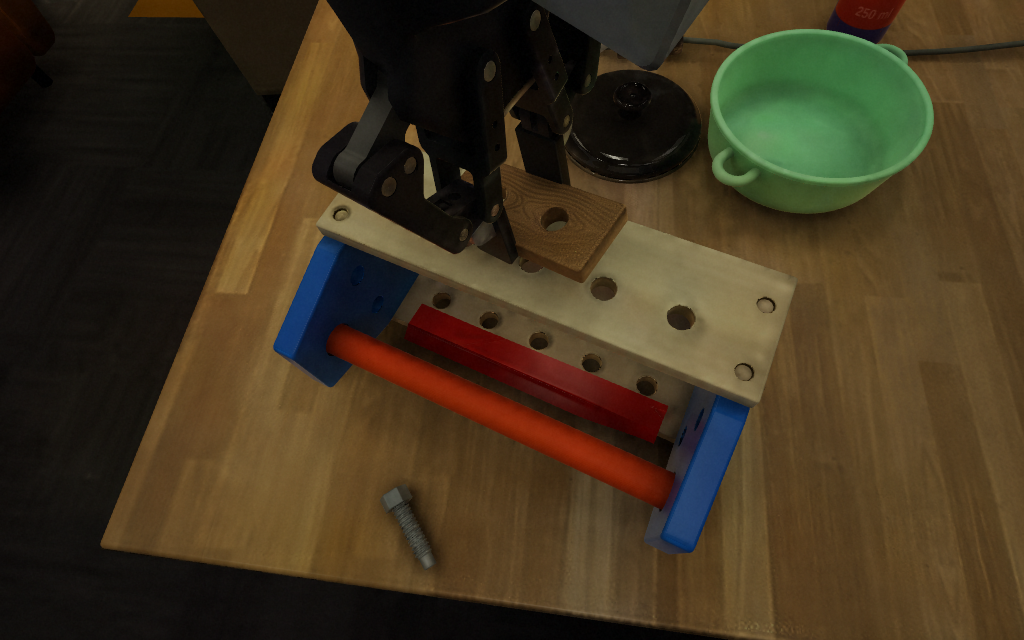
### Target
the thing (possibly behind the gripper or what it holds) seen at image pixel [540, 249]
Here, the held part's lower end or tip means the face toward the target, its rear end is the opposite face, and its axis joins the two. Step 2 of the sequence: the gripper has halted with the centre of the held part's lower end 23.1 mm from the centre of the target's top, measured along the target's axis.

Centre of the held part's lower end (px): (528, 220)
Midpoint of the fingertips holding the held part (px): (525, 220)
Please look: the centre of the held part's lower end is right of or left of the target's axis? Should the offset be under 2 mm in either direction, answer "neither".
Left
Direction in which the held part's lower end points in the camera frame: [0.27, 0.48, 0.83]
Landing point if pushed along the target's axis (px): (531, 246)
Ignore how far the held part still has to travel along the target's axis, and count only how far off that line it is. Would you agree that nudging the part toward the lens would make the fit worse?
No
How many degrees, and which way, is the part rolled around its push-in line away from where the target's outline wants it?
9° clockwise.
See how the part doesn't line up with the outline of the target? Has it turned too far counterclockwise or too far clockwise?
clockwise
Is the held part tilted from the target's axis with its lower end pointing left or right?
Right
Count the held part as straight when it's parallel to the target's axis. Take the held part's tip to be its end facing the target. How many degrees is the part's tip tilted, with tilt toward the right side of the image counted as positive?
11°
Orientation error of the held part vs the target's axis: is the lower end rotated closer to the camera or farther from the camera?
Closer
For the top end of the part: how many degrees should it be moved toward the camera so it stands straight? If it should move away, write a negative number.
+6°
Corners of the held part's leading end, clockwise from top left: (484, 168), (629, 219), (583, 285), (439, 221)
